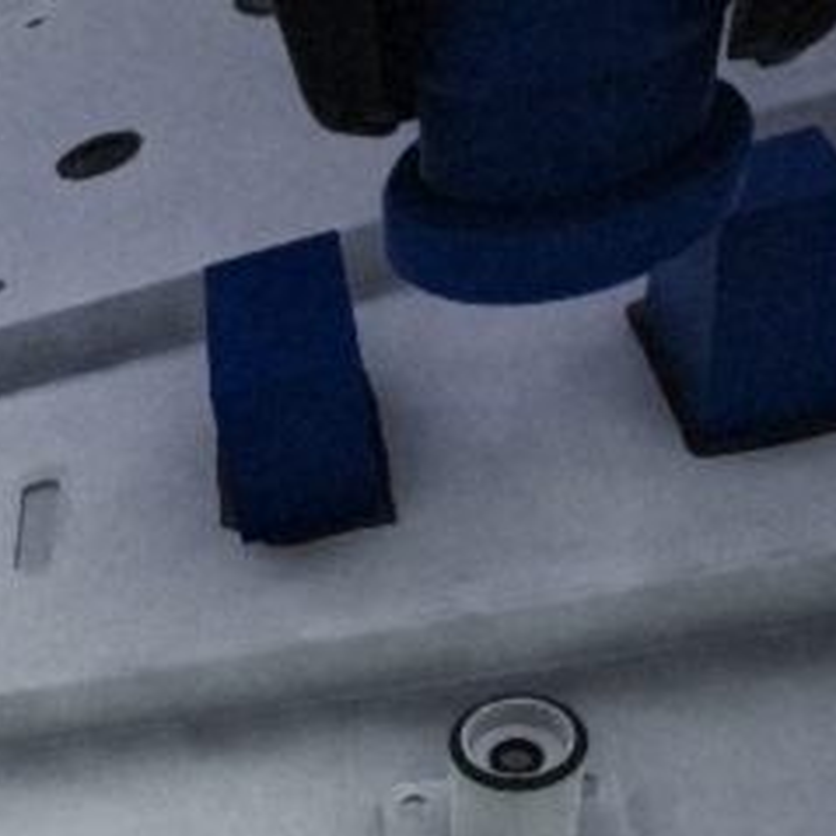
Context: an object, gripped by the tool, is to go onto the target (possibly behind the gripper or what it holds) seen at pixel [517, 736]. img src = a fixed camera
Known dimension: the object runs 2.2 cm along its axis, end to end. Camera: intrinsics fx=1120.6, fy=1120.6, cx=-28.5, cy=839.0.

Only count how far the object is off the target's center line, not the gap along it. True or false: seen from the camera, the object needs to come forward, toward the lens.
True
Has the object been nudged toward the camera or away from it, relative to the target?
Away from it
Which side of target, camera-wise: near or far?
Far.
